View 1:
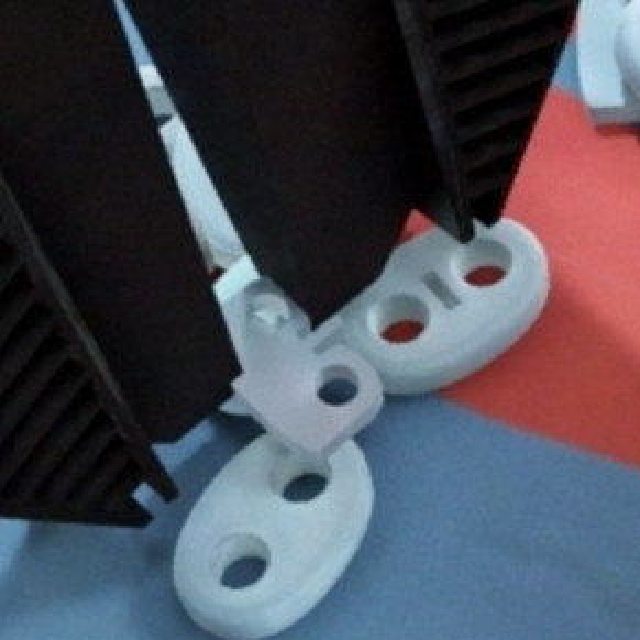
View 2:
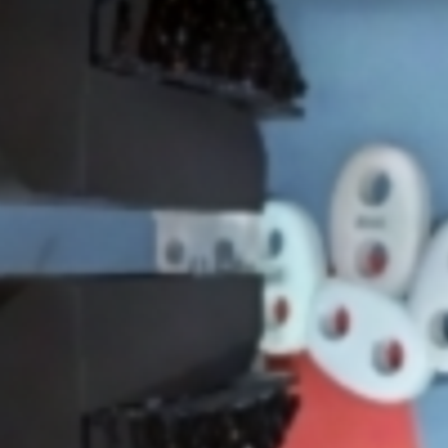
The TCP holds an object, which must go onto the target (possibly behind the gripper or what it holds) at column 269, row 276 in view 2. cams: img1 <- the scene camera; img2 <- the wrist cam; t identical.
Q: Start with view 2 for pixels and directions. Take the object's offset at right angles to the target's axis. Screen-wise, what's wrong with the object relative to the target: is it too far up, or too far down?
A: It's too far up on the screen.
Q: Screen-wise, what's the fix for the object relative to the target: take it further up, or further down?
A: Take it further down on the screen.
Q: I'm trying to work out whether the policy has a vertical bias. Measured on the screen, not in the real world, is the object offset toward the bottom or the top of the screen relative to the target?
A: Top
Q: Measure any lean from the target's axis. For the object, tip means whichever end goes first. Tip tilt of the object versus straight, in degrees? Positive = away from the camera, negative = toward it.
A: -8°
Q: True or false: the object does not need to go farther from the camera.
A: True
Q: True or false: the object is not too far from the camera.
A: False
